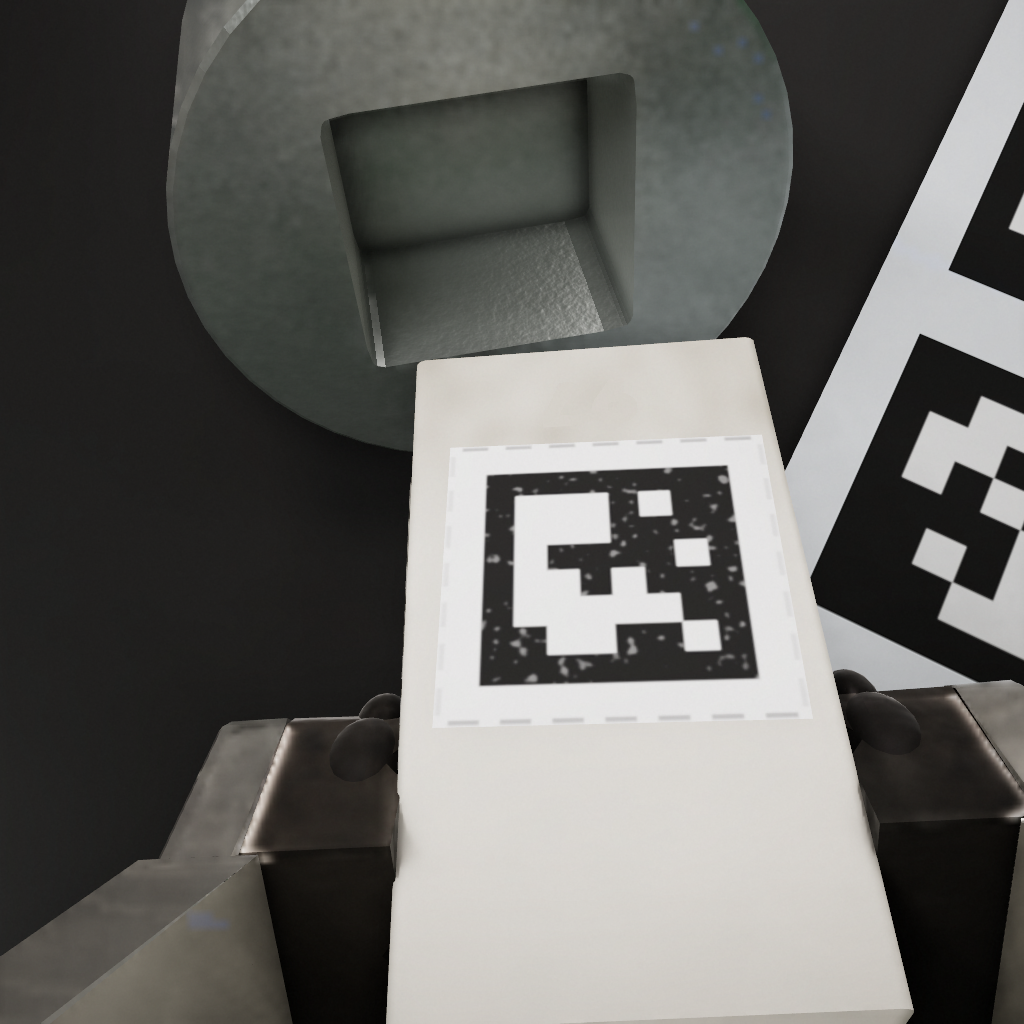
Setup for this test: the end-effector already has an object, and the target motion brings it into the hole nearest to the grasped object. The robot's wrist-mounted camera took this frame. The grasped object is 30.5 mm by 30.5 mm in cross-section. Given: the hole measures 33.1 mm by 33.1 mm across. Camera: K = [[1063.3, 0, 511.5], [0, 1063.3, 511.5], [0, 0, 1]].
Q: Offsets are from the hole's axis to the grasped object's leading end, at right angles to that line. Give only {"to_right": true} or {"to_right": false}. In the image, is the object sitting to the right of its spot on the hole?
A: {"to_right": true}
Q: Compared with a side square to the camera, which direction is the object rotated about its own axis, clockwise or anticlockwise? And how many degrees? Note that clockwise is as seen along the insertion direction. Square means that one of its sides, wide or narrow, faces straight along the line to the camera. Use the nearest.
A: Clockwise, 2.1°
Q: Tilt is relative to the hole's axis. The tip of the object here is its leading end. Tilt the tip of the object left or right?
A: Left
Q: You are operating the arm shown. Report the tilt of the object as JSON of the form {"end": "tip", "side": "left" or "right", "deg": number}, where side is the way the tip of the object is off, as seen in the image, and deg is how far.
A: {"end": "tip", "side": "right", "deg": 9.0}
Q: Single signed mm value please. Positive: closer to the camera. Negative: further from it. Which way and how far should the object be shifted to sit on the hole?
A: 7.9
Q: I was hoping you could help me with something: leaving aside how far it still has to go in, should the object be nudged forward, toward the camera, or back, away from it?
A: forward
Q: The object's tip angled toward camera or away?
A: toward
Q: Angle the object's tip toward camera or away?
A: away
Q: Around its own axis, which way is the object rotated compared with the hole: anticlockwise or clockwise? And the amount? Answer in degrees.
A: Anticlockwise, 0.6°
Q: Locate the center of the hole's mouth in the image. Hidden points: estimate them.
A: (492, 233)
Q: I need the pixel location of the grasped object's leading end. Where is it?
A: (587, 455)
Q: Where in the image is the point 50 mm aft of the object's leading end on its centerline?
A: (634, 986)
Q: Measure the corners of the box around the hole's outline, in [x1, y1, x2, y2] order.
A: [316, 70, 637, 369]
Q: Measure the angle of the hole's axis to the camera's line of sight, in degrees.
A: 33.9°
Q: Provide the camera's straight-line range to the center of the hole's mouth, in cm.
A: 12.4 cm
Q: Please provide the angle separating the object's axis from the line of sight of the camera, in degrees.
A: 48.8°
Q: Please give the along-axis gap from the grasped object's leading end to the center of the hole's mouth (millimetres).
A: 29.8 mm
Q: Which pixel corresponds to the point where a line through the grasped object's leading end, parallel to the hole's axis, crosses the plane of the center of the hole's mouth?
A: (533, 280)
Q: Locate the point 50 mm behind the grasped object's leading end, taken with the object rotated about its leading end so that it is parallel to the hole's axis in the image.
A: (743, 960)
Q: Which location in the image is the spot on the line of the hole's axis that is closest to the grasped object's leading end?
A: (540, 408)
